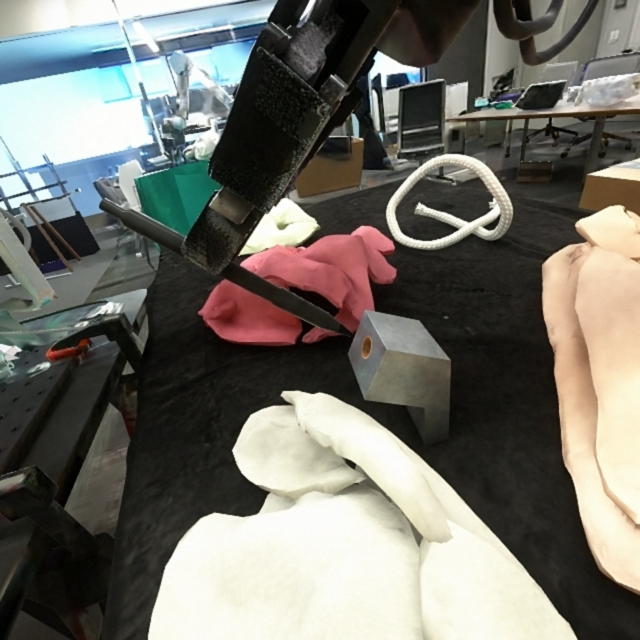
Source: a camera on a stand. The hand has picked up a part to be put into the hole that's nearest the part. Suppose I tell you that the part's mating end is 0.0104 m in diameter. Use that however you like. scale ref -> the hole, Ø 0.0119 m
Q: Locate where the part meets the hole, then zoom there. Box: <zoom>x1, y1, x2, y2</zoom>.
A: <zoom>280, 270, 410, 400</zoom>
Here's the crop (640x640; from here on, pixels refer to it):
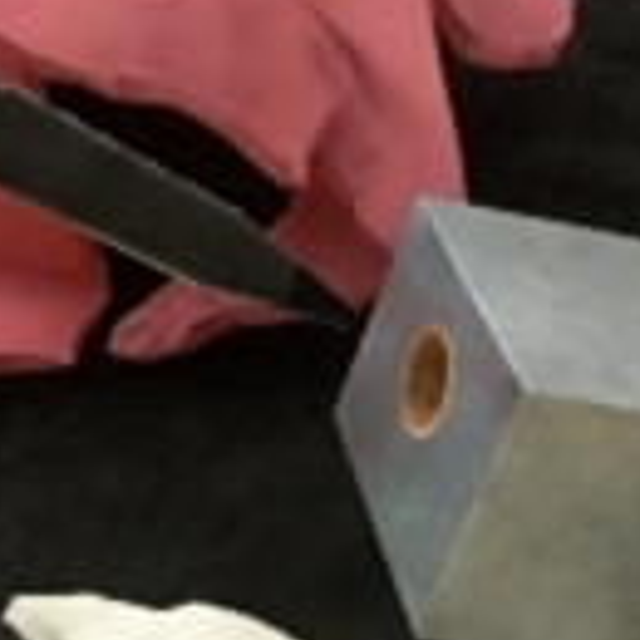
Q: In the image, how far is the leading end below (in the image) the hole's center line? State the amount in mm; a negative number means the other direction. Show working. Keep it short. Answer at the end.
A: Leading end at (356, 321), hole at (426, 380)
Gap along the axis ≈ 8.2 mm
Pushed straight in, it lands at (419, 333)
Its miss has a component of 45.4 px up in the image
Scale that way ≈ 8.45 px/mm
Offset = 45.4 / 8.45 = 5.4 mm
Answer: -5.4
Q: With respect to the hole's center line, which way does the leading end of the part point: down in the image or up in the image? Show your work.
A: Leading end at (356, 321)
30 mm back along its center line: (136, 205)
If it were straight, that would be at (113, 277)
The difference has a component of 75.0 px up in the image
At about 8.76 px/mm, that's 75.0 / 8.76 = 8.6 mm
Its back end leans asin(8.6 / 30) = 17° that way, so its leading end points down in the image
Answer: down
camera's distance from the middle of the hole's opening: 20.1 cm
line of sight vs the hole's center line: 66°
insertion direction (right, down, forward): [0.95, 0.18, 0.26]
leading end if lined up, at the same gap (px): (361, 369)
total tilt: 17°
